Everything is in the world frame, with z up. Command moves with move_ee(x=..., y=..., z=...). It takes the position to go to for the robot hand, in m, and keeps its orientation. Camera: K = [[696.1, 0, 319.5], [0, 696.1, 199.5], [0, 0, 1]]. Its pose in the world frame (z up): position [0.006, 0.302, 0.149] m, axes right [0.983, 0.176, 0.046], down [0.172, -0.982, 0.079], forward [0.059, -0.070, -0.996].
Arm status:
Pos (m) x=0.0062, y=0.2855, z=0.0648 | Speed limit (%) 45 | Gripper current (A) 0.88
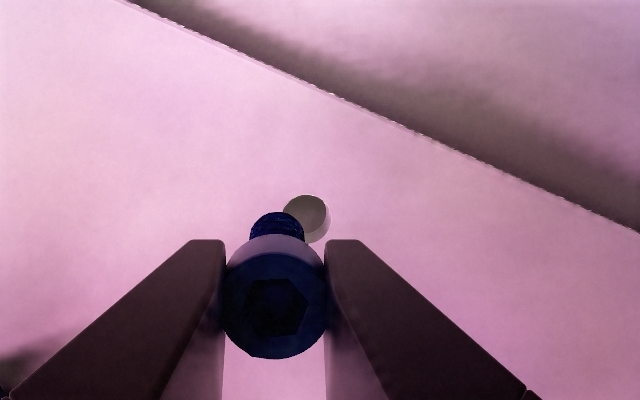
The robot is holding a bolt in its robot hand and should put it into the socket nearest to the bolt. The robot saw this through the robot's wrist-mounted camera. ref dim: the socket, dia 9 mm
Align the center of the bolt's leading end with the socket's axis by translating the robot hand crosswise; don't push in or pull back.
move_ee(x=0.0111, y=0.2866, z=0.0648)
